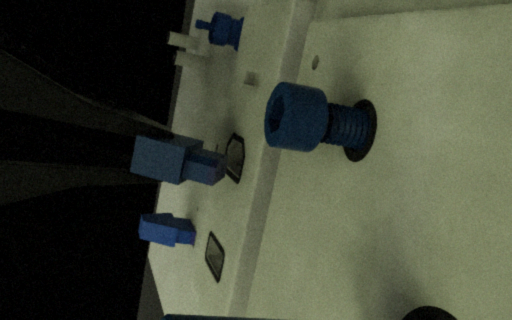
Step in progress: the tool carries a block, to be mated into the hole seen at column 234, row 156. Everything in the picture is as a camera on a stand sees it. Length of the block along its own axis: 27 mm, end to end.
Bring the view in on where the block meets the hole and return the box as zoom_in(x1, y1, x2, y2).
zoom_in(140, 80, 320, 260)
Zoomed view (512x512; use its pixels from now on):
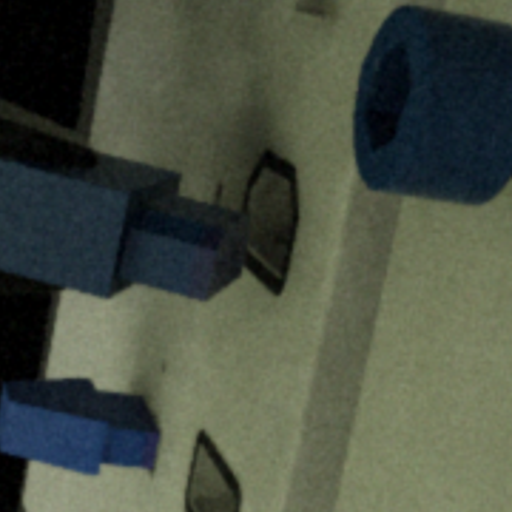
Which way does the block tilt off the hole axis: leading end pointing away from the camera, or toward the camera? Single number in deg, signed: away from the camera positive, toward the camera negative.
-27.4
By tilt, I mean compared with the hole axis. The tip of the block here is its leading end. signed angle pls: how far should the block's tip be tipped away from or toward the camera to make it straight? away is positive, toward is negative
+27.4°
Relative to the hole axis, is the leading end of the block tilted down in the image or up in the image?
down
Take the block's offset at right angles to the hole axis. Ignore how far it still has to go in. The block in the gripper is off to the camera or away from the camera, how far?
To the camera, 12.1 mm.
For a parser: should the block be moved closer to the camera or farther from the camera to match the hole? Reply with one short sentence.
It should be moved farther from the camera.
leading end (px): (231, 255)
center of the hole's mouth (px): (268, 217)
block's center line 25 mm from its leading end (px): (29, 201)
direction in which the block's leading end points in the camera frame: [0.96, 0.25, -0.14]
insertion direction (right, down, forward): [0.93, 0.14, 0.33]
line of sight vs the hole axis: 72.9 degrees
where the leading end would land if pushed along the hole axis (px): (291, 264)
